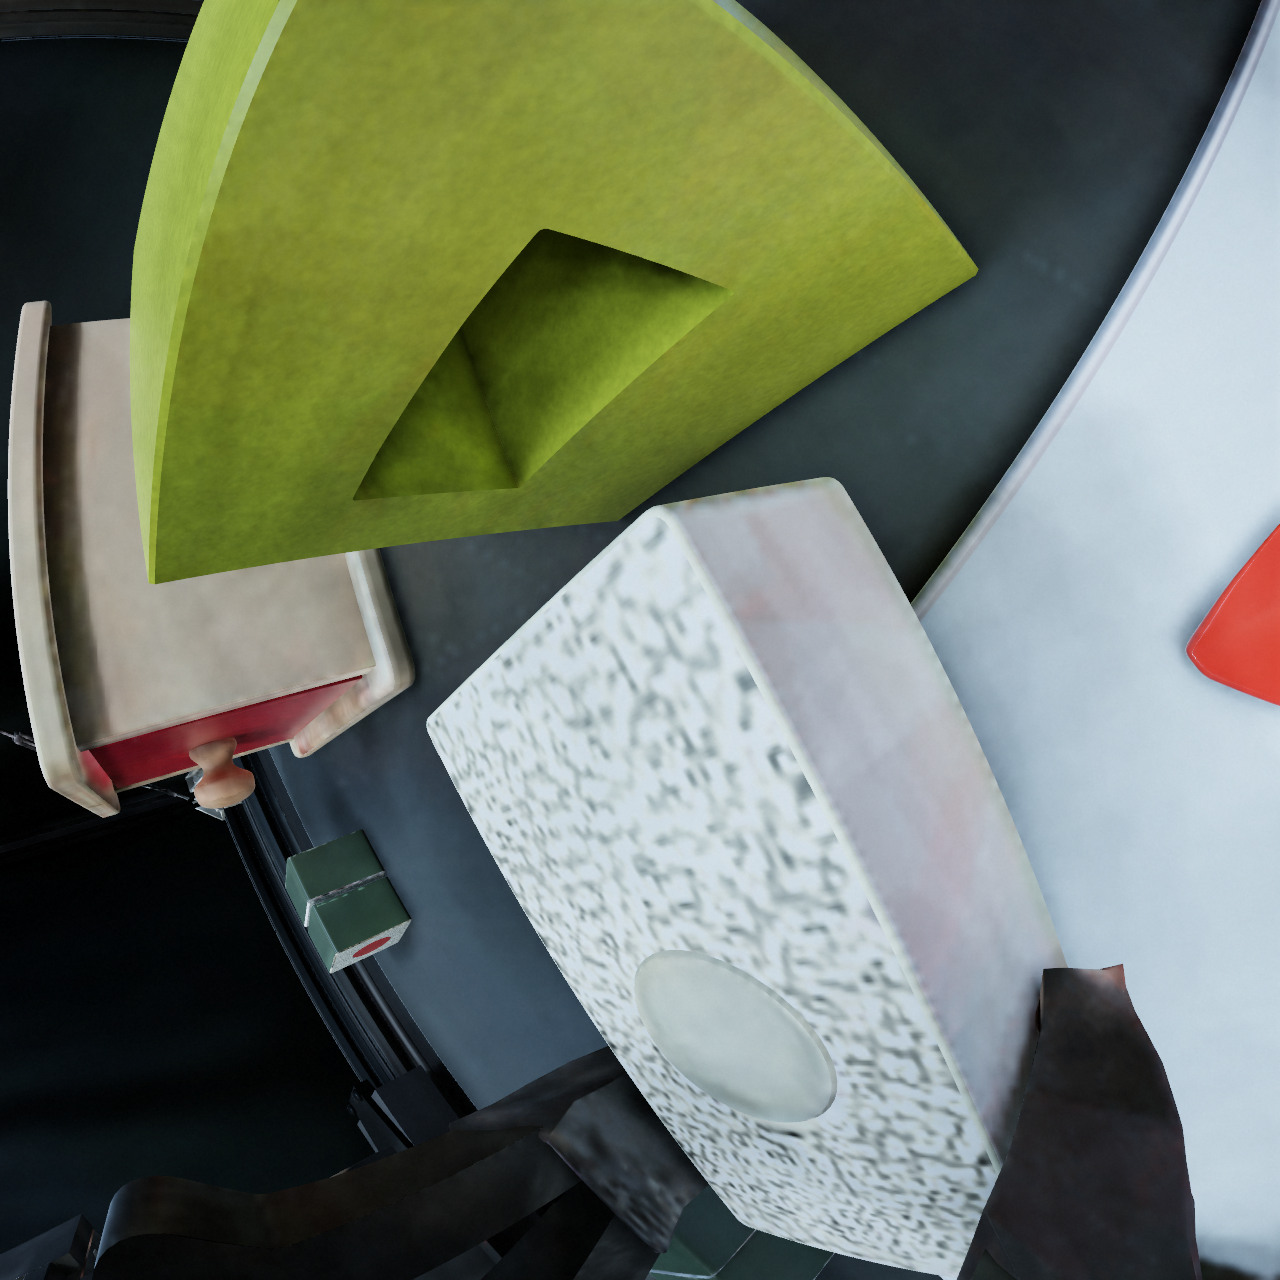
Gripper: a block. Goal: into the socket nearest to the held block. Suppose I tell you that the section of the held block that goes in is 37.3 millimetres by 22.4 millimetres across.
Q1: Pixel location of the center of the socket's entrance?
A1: [524, 394]
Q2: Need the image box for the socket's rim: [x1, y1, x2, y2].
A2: [348, 226, 736, 501]
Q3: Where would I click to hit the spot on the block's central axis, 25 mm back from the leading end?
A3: [754, 868]
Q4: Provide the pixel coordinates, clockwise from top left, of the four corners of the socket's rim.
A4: [538, 226], [736, 292], [519, 488], [348, 501]
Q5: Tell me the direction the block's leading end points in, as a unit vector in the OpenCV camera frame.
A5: [-0.48, -0.87, 0.11]
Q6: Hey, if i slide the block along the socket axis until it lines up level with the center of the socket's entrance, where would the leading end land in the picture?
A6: [516, 377]
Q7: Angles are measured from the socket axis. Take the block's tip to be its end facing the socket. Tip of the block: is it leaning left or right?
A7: Left.
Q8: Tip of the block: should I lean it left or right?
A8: Right.
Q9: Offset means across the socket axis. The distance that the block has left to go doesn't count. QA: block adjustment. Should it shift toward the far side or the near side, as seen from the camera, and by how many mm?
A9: Far side, 3.6 mm
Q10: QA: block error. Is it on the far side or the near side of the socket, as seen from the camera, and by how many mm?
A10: Near side, 3.6 mm
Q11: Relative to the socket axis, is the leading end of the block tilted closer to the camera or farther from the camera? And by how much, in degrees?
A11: 0 deg
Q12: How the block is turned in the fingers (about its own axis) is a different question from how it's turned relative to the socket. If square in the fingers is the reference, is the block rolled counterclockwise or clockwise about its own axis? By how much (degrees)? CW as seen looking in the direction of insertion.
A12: 0 deg
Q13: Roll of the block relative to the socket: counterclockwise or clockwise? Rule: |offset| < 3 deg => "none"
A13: none
